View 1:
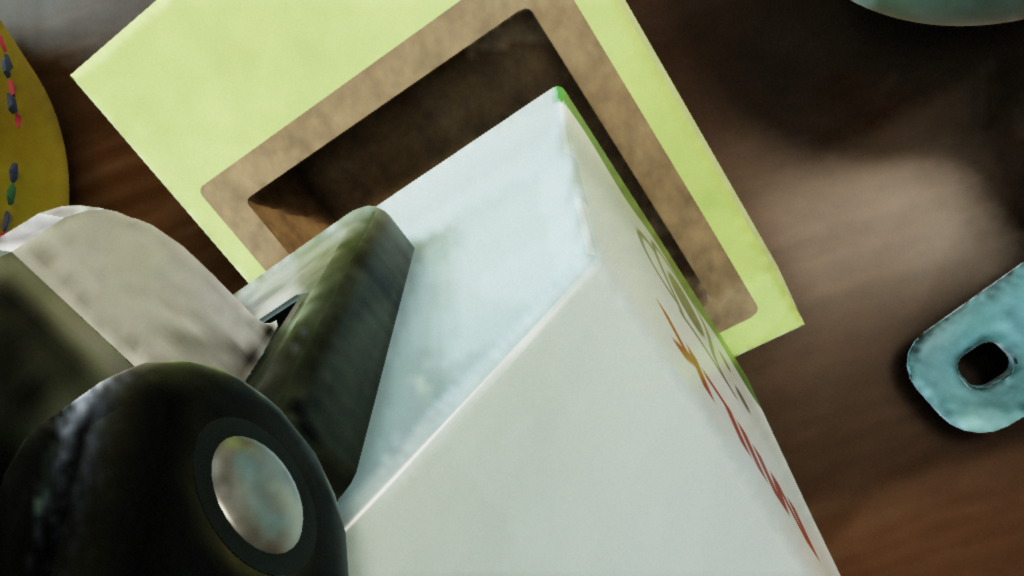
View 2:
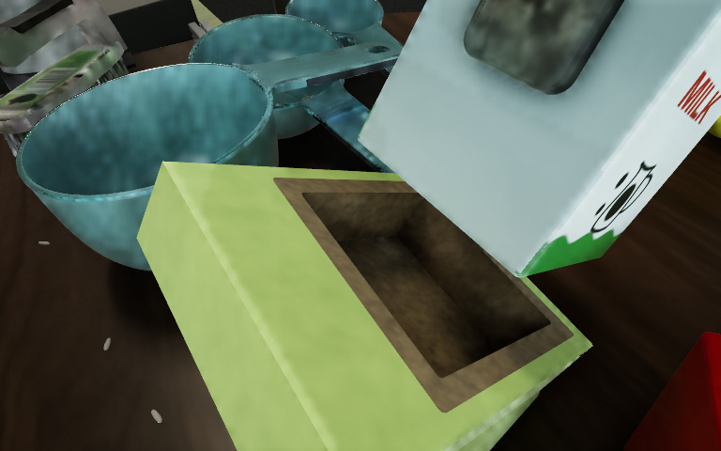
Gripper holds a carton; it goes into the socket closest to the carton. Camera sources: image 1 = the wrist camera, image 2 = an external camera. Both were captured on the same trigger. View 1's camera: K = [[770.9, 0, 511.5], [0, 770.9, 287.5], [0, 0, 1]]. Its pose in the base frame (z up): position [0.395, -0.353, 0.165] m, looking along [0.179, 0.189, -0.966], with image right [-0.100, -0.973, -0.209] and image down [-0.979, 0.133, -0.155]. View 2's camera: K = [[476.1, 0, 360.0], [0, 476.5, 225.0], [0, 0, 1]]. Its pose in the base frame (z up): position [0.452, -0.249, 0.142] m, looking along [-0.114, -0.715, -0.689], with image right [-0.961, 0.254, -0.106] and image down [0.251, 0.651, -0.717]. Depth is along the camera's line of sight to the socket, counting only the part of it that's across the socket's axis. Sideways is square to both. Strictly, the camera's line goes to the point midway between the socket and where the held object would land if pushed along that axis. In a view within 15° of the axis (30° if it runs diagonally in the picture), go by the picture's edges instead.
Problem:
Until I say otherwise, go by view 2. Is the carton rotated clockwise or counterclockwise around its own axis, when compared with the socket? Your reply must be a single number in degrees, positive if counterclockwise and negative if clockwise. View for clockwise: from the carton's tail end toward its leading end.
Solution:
0
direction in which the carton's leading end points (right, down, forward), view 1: [0.01, -0.42, 0.91]
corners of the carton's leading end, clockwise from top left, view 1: (244, 292), (560, 80), (749, 379), (458, 531)
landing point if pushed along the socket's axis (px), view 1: (516, 280)
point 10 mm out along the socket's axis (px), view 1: (468, 279)
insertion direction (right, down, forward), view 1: [0.11, -0.45, 0.89]
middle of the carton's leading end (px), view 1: (502, 336)
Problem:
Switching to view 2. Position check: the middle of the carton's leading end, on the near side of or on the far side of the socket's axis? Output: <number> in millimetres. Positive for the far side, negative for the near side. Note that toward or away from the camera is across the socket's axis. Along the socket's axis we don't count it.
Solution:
8
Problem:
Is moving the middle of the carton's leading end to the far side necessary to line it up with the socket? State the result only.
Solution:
no
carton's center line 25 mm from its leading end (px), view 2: (541, 112)
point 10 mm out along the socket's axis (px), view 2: (454, 232)
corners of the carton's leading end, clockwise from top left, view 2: (353, 139), (461, 156), (599, 259), (518, 281)
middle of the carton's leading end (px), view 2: (482, 202)
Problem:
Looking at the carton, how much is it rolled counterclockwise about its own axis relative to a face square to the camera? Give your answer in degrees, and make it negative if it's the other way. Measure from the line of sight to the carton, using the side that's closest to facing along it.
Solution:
-24
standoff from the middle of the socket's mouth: 18 mm
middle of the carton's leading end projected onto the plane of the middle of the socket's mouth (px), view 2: (442, 252)
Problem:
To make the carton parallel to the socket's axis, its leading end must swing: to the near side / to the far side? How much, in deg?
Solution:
far side, 4°
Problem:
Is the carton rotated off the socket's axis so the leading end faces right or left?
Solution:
right
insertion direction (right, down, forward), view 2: [-0.48, 0.73, 0.49]
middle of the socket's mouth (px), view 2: (432, 261)
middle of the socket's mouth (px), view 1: (478, 252)
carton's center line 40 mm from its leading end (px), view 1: (493, 543)
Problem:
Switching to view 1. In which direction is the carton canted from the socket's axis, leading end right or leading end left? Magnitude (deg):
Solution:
left, 5°
